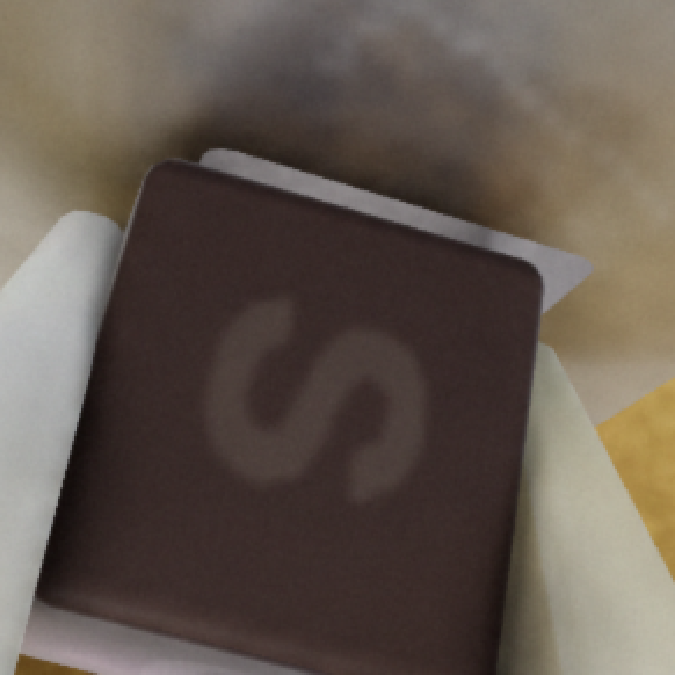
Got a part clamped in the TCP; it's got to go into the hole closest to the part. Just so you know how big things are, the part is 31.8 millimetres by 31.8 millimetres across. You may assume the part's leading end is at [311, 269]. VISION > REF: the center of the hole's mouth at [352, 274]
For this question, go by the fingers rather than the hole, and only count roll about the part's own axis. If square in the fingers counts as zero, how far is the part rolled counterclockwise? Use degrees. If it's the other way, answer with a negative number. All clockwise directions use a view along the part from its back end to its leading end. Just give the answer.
1
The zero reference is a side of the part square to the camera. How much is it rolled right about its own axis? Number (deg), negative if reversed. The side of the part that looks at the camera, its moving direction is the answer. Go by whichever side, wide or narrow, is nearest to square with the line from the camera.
9
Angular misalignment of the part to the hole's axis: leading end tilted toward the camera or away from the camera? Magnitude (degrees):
toward, 1 degree
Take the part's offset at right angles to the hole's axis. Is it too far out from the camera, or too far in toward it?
Too far in toward the camera, 4.2 mm.
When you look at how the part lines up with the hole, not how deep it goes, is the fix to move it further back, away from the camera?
Yes
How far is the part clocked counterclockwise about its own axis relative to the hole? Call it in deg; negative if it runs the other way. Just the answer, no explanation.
1
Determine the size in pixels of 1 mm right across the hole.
11.5
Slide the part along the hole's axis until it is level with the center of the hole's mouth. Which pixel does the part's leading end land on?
[316, 246]
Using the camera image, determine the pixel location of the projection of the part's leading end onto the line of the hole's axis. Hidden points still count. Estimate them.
[348, 296]
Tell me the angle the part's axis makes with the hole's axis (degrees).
1 degree
